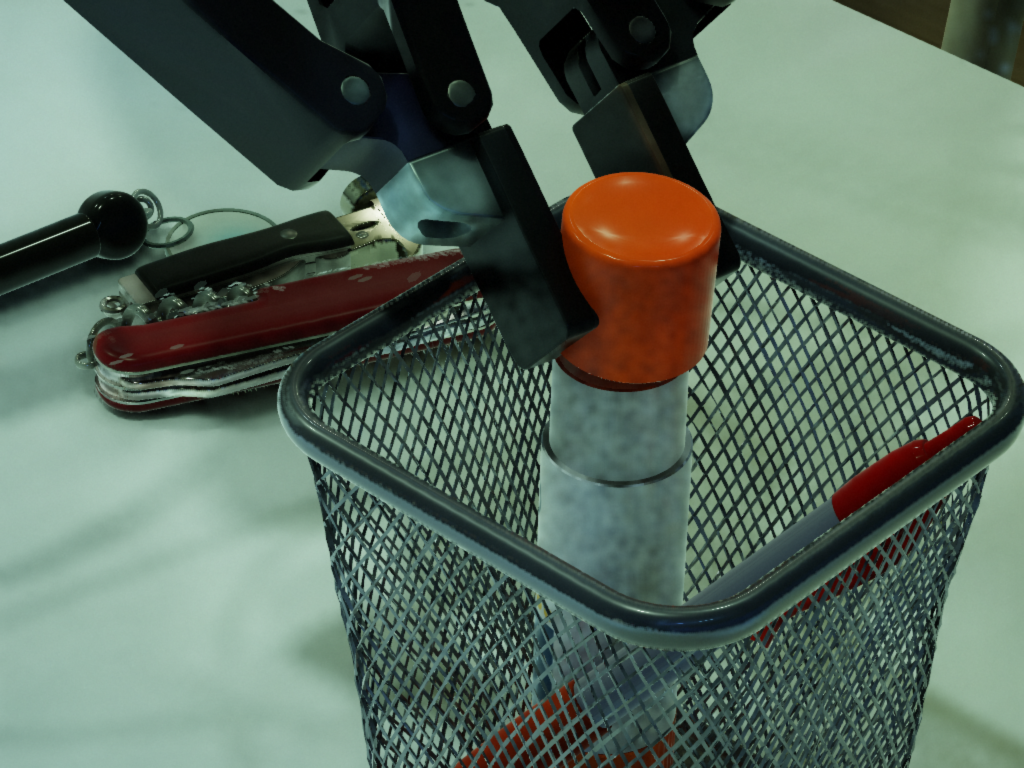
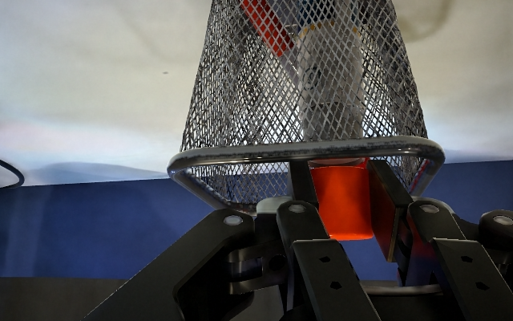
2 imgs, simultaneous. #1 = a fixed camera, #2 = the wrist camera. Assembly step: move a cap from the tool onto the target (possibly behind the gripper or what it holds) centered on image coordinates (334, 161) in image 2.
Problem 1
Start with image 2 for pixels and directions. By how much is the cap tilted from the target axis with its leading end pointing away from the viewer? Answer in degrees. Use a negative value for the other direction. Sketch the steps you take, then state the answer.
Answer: If it were straight, the cap would be seen about 75° from end-on
It's seen about 79° from end-on
Its rear end leans 79 - 75 = 4° away from the viewer, so its leading end points toward the viewer
=> -4
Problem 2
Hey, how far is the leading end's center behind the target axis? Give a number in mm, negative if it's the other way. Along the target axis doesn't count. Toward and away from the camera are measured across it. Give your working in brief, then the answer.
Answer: Image 2: leading end at (334, 173), target at (334, 161)
Image 1: leading end at (629, 334), target at (621, 350)
Let g be the gap along the axis, d the offset away from image 2's camera, and s the offset to the right in image 2
s ≈ -0.1 mm
In image 2 it looks 4.6 mm out along the axis: 0.96 g + 0.29 d = 4.6
In image 1 it looks 1.2 mm across the axis (right is positive): 0.76 d + 0.65 s = 1.2
Solving: g = 4.3 mm, d = 1.7 mm
=> +1.7
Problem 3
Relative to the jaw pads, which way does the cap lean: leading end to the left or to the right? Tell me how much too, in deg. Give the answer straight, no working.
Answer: 0°
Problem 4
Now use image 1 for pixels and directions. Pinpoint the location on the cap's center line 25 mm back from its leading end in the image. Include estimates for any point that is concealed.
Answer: (642, 217)
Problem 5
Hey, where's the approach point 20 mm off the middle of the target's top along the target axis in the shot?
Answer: (626, 254)
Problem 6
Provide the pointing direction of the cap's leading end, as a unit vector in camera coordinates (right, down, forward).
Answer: [-0.07, 0.78, 0.63]
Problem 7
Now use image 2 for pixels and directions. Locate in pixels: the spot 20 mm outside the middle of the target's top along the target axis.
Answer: (336, 212)
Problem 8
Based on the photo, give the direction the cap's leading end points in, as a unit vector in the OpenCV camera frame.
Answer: [0.00, -0.97, 0.23]
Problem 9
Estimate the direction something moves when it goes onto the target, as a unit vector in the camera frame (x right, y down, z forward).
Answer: [0.01, -0.96, 0.30]
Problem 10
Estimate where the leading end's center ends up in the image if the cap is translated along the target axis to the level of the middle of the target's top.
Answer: (333, 162)
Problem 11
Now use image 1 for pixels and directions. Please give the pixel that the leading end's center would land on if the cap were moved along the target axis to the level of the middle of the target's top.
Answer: (628, 355)
